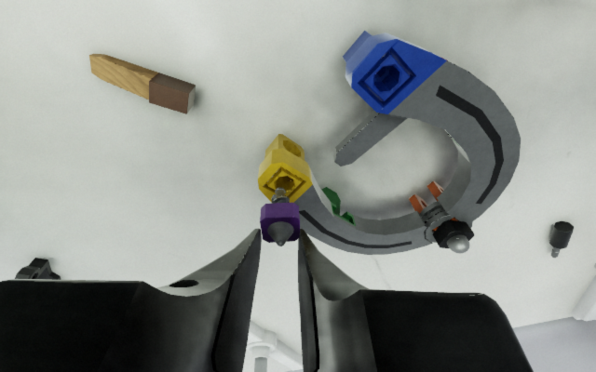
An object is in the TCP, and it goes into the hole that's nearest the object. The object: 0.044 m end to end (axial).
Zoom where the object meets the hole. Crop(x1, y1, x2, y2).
crop(250, 150, 350, 250)
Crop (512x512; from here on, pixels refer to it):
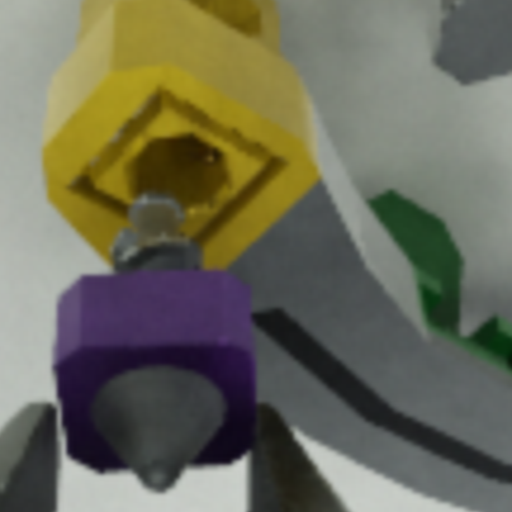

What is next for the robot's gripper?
Shift the object 2.8 mm right and 3.1 mm towards the camera. Then slide it straight in.
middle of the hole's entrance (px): [179, 176]
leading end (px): [156, 202]
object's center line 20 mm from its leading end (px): [157, 315]
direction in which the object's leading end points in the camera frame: [-0.06, -0.65, 0.76]
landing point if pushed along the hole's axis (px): [157, 194]
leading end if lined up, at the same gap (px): [179, 183]
